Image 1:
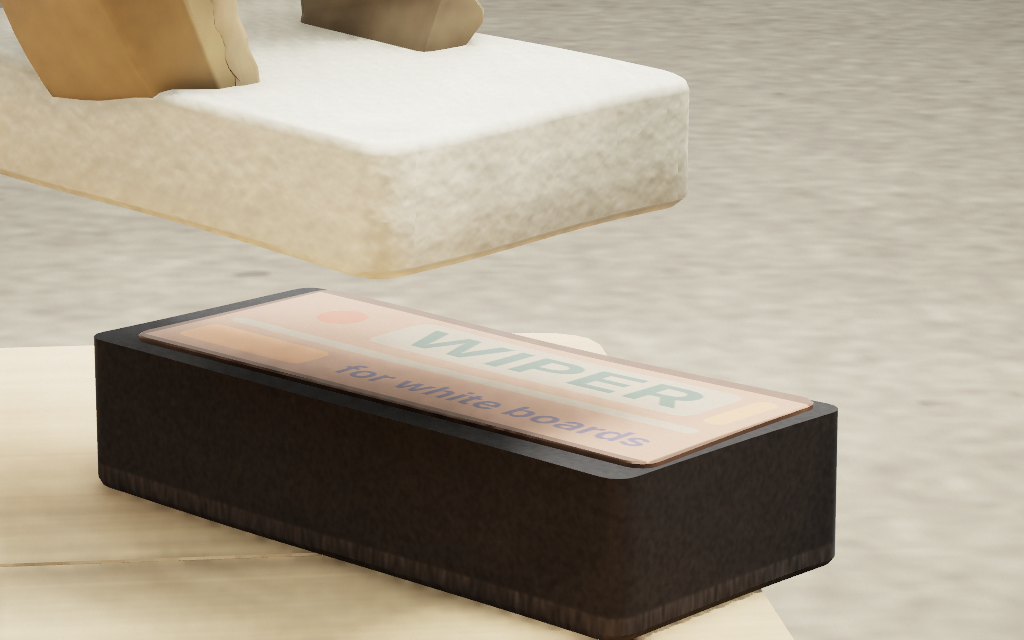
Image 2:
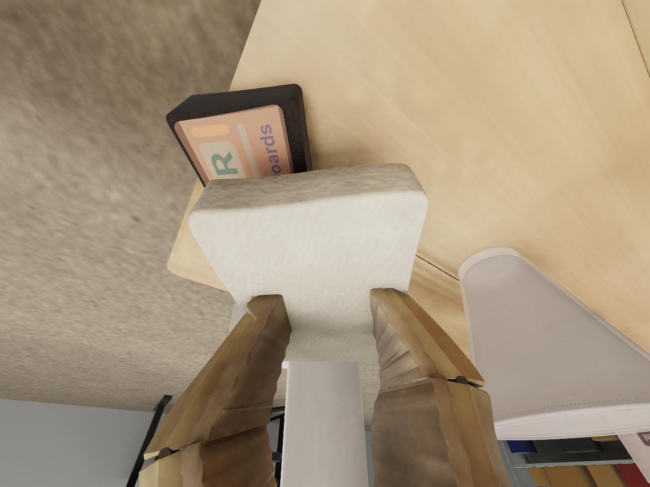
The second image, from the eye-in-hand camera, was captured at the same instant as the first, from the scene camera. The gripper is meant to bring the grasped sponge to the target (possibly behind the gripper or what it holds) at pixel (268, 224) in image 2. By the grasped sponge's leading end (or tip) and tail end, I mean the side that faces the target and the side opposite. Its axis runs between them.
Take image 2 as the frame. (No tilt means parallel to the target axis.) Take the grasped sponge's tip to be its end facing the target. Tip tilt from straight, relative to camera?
3.2° away from the camera.
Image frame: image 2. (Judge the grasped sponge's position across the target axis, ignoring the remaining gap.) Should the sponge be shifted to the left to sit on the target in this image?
Yes
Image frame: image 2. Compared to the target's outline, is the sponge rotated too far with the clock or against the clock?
against
